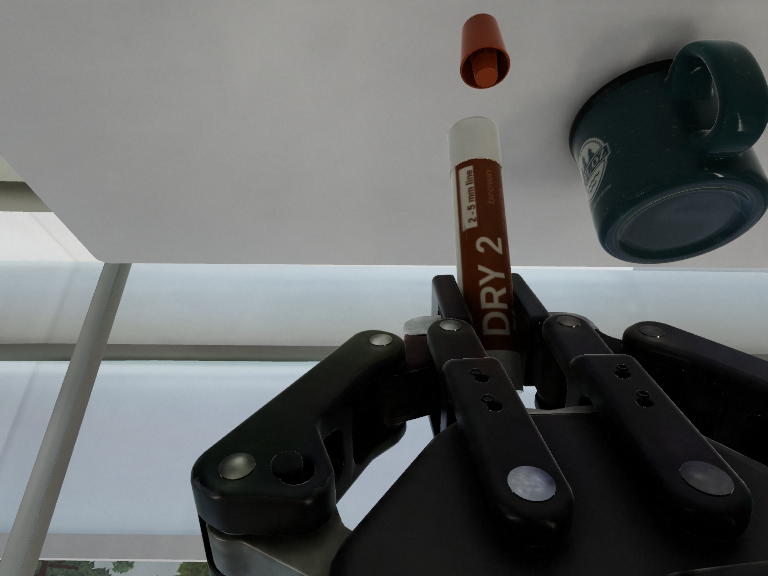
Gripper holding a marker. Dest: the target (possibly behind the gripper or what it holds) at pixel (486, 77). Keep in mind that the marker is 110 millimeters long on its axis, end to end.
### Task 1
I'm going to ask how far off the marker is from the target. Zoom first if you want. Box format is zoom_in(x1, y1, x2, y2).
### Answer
zoom_in(360, 30, 570, 240)
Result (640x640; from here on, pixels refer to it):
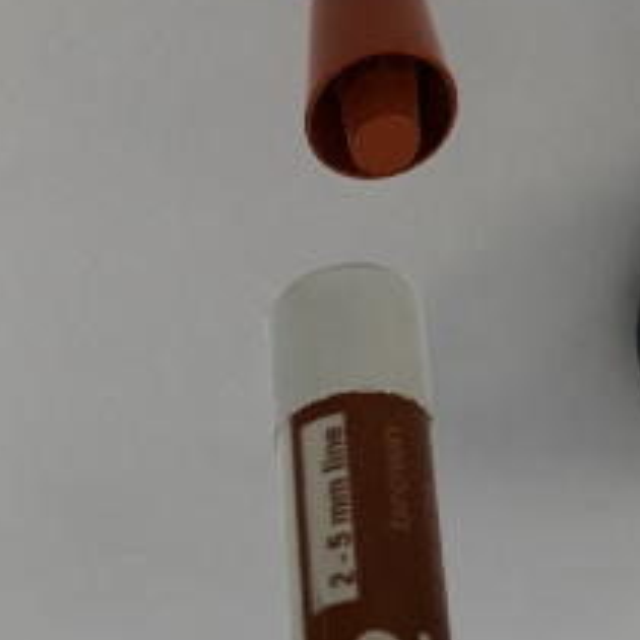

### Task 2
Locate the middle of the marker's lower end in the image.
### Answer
[342, 309]

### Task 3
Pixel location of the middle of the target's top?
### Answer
[384, 146]

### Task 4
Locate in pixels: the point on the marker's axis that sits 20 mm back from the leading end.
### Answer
[355, 460]

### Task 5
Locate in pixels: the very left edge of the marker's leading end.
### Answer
[265, 323]

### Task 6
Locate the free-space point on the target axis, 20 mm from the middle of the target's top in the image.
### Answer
[400, 260]

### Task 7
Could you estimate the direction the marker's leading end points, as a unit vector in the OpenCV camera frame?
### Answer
[-0.01, -0.94, 0.34]

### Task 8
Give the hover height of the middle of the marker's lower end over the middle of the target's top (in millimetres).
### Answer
25.9

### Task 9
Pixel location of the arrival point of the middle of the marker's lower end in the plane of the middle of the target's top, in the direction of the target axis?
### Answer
[326, 160]

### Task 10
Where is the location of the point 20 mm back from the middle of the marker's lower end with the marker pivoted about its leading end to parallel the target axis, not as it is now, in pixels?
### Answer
[357, 441]

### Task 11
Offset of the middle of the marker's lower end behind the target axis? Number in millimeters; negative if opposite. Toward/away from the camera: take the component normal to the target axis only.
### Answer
0.2

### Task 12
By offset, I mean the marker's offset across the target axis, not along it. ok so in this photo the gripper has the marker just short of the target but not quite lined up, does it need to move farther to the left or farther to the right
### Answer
farther to the right

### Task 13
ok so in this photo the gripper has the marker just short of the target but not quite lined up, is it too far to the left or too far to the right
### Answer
too far to the left

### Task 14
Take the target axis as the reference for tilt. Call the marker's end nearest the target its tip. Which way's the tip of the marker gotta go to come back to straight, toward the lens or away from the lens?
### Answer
Away
